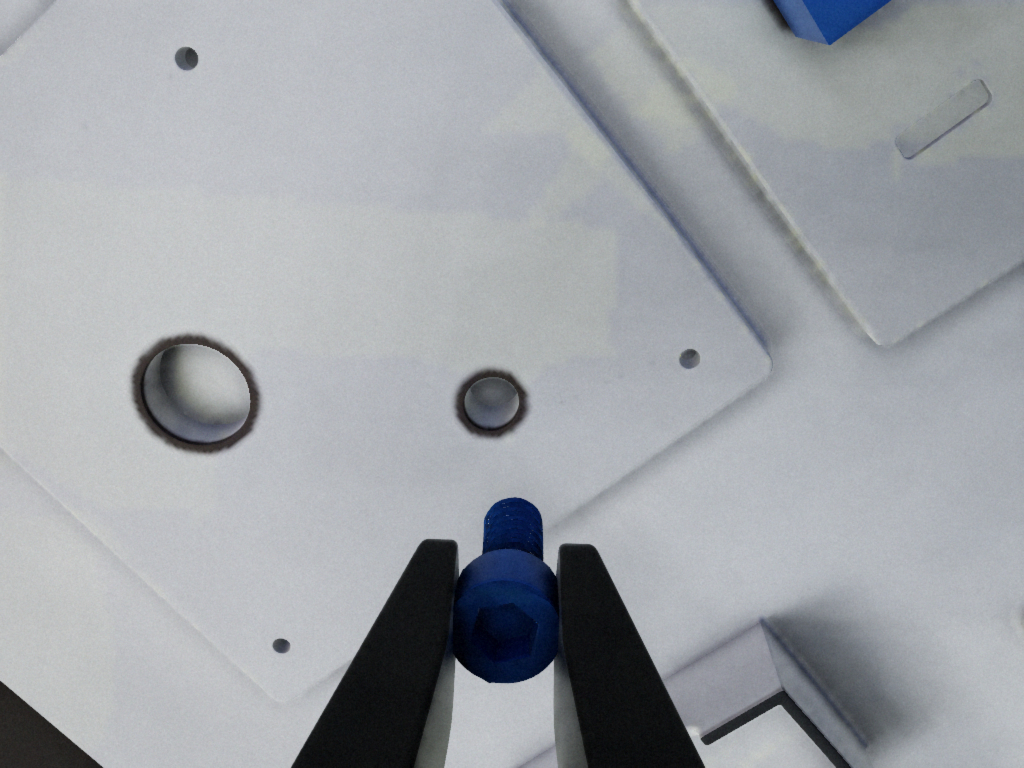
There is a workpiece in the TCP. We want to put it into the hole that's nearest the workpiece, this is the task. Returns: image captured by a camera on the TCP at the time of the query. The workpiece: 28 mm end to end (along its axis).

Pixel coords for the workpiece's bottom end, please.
[513, 522]
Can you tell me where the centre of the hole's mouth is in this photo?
[491, 404]
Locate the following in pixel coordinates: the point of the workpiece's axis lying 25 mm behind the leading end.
[506, 618]
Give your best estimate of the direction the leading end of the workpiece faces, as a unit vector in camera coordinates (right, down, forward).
[0.03, -0.29, 0.96]
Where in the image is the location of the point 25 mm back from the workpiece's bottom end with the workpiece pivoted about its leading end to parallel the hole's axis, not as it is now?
[505, 636]
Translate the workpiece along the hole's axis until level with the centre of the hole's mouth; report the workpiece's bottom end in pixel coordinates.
[521, 420]
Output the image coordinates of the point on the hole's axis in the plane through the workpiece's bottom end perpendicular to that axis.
[476, 503]
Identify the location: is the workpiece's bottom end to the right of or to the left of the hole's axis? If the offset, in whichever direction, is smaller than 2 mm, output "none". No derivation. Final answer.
right
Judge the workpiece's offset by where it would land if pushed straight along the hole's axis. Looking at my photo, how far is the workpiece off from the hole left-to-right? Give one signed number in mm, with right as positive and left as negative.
+5.1 mm
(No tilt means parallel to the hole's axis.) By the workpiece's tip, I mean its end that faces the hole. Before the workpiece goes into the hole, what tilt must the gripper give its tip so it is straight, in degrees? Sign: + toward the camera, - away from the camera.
+5°
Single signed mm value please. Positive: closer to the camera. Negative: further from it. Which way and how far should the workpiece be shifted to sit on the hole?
2.4
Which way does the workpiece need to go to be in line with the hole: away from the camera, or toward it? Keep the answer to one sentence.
It needs to go toward the camera.
